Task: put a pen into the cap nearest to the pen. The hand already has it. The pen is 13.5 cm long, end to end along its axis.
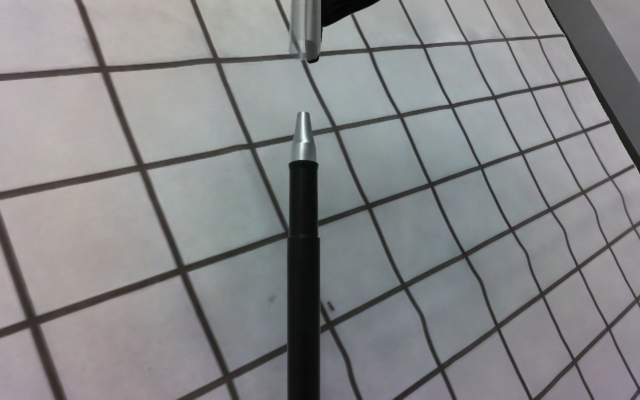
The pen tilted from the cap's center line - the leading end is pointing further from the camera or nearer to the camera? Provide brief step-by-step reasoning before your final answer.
If it were straight, the pen would be seen about 55° from end-on
It's seen about 70° from end-on
Its tail end leans 70 - 55 = 15° further from the camera, so its leading end points nearer to the camera
=> Nearer

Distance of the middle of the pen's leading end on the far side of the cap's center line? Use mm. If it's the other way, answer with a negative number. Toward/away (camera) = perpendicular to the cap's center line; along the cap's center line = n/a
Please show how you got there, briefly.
Leading end at (303, 112), cap at (304, 50)
Gap along the axis ≈ 21.9 mm
Pushed straight in, it lands at (304, 54)
Its miss has a component of 3.6 px further from the camera
Scale that way ≈ 2.2 px/mm
Offset = 3.6 / 2.2 = 1.6 mm
=> 1.6

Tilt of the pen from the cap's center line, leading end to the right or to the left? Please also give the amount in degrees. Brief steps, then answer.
Leading end at (303, 112)
50 mm back along its center line: (303, 286)
If it were straight, that would be at (300, 278)
The difference has a component of 3.6 px to the right
At about 3.8 px/mm, that's 3.6 / 3.8 = 0.9 mm
Its tail end leans asin(0.9 / 50) = 1° that way, so its leading end points to the left
=> Left, 1°

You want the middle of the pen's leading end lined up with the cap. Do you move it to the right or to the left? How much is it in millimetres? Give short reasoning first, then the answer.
Leading end at (303, 112), cap at (304, 50)
Gap along the axis ≈ 21.9 mm
Pushed straight in, it lands at (304, 54)
Its miss has a component of 0.1 px to the left
Scale that way ≈ 3.25 px/mm
Offset = 0.1 / 3.25 = 0.0 mm
=> 0.0 mm

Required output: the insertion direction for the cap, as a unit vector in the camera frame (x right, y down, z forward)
[0.00, -0.90, 0.43]

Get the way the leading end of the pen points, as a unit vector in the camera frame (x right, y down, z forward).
[-0.01, -0.98, 0.19]
